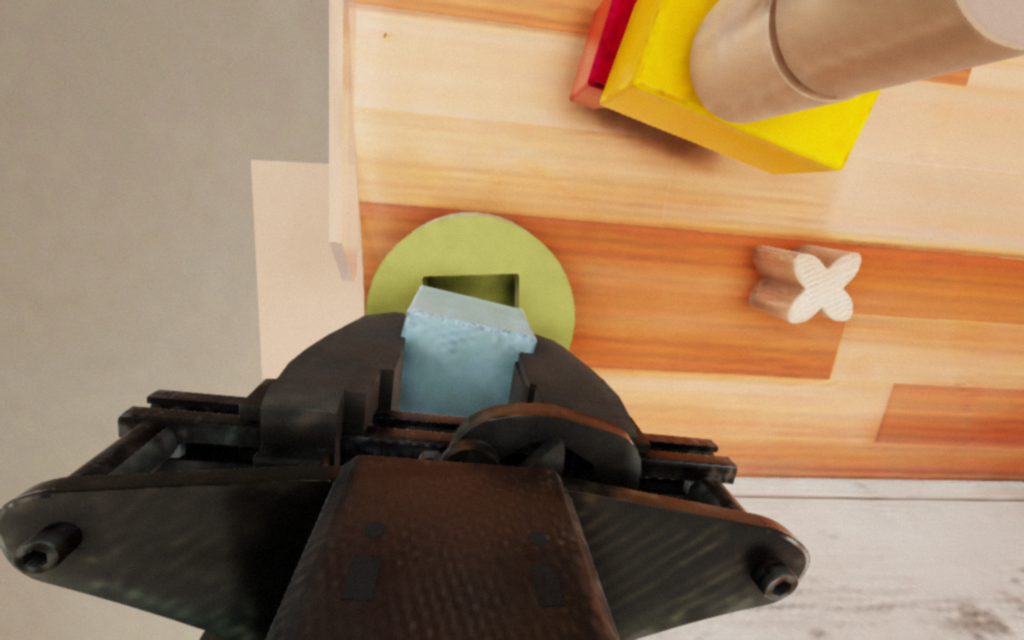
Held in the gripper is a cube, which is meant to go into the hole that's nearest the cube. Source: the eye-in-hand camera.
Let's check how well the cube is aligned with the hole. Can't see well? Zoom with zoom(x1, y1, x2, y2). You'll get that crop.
zoom(370, 240, 590, 460)
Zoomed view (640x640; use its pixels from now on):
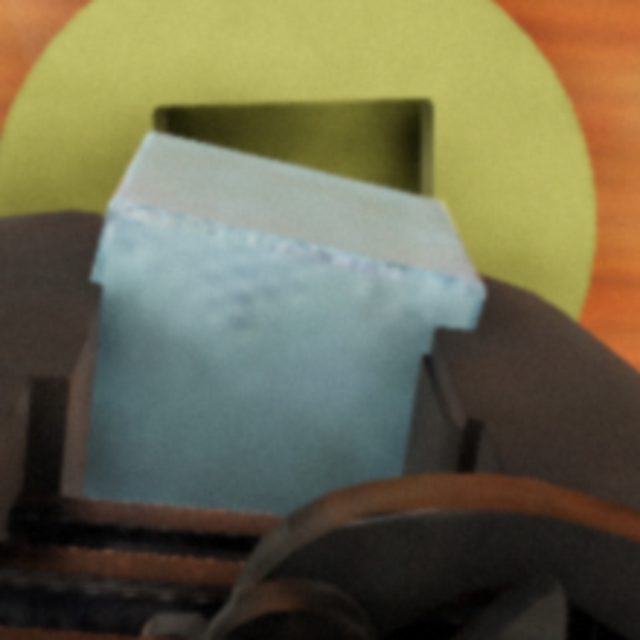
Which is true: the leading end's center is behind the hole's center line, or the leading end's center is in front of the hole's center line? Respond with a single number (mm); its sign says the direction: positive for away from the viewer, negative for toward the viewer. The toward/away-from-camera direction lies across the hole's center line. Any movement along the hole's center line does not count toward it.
-0.9
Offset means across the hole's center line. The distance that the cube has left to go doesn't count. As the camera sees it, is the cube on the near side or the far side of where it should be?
the near side
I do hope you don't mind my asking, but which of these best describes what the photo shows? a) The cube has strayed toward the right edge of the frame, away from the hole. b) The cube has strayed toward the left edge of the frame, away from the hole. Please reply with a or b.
b
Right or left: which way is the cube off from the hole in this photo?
It's off to the left.
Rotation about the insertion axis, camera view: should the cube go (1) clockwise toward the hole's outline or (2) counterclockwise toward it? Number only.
2
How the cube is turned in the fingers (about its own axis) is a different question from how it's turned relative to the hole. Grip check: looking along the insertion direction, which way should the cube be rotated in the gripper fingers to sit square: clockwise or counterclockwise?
Counterclockwise
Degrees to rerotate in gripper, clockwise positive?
-7.2°
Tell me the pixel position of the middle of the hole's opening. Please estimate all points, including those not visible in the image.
[298, 240]
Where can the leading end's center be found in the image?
[260, 310]
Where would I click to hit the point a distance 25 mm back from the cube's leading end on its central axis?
[257, 412]
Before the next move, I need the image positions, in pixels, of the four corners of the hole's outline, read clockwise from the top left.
[151, 103], [433, 98], [433, 367], [167, 377]
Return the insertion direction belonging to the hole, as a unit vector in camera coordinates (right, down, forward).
[-0.09, -0.27, 0.96]
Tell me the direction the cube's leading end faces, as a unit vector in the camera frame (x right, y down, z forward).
[-0.10, -0.27, 0.96]
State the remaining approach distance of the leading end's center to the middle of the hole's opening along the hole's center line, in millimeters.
27.4 mm
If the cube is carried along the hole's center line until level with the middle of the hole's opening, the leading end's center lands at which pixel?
[265, 232]
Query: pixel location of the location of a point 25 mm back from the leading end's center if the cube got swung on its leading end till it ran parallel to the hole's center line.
[254, 413]
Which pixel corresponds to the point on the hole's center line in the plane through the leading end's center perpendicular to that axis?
[299, 318]
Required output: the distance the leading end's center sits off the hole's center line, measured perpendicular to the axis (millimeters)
3.9 mm
